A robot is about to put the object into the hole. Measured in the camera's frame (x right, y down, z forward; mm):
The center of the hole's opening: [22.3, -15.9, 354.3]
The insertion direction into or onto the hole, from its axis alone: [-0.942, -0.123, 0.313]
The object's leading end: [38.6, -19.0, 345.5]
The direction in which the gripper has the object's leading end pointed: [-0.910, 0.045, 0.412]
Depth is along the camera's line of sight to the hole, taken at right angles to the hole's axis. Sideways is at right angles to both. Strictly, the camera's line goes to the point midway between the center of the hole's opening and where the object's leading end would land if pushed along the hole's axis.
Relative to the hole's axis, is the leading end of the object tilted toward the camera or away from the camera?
away

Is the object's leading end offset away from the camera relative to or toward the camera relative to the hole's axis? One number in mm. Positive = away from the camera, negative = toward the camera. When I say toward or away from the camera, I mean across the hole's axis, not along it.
-3.1

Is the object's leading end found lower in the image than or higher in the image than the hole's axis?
higher

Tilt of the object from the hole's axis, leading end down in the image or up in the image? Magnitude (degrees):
10° down
